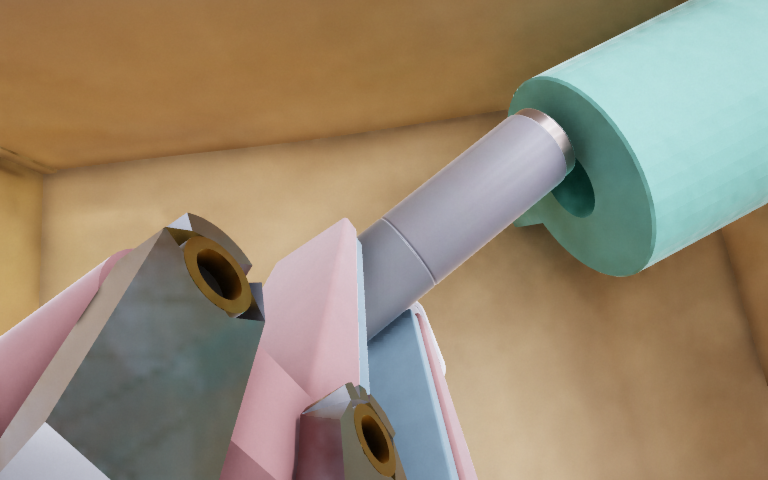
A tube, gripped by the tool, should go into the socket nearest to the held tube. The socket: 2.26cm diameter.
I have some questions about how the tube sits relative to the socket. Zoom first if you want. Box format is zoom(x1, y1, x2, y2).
zoom(230, 0, 700, 470)
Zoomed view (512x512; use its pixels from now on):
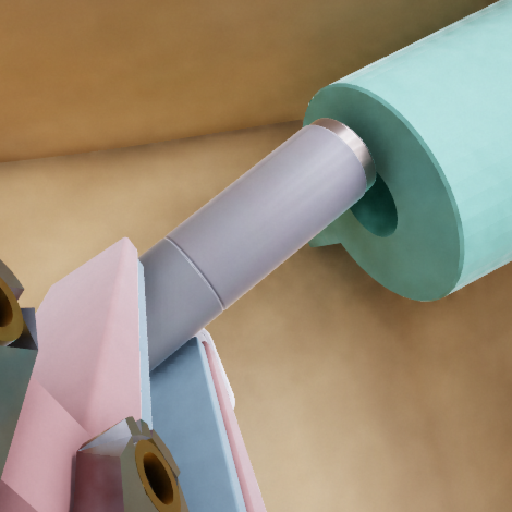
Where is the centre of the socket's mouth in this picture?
[366, 198]
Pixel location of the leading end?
[342, 154]
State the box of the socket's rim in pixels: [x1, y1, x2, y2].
[339, 158, 397, 237]
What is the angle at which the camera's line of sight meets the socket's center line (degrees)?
63°
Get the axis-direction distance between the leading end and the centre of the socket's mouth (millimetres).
4.8 mm
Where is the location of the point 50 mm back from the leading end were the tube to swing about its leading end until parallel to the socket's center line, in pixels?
[157, 247]
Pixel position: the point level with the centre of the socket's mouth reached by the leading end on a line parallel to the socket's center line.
[359, 145]
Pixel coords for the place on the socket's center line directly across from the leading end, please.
[350, 206]
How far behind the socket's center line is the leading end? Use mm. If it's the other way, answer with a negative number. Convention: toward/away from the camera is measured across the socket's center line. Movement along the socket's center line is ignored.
-8.7
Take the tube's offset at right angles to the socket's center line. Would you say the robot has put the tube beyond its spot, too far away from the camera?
No
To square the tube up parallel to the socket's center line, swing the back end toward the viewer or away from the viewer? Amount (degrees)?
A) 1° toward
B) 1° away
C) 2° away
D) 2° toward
C
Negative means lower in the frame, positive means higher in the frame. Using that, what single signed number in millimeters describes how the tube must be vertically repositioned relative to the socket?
-12.6 mm
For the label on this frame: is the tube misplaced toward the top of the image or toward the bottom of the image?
Top
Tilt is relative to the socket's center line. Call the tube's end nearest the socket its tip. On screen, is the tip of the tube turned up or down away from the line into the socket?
up
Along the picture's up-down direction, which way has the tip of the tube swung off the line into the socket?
Upward
